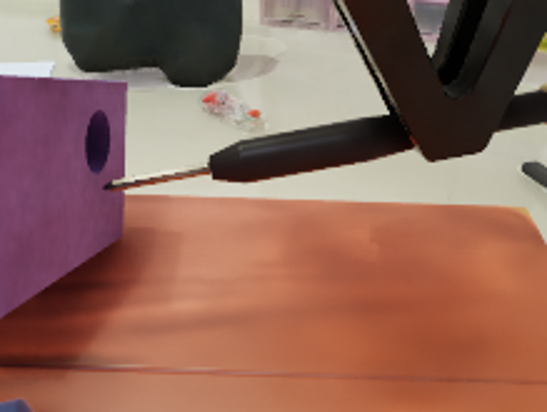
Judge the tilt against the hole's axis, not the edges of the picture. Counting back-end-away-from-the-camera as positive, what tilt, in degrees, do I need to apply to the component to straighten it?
-6.9 degrees

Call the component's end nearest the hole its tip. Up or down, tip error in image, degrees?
Down 13.6°

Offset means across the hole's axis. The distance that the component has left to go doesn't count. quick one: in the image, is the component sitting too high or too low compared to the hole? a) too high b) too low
b
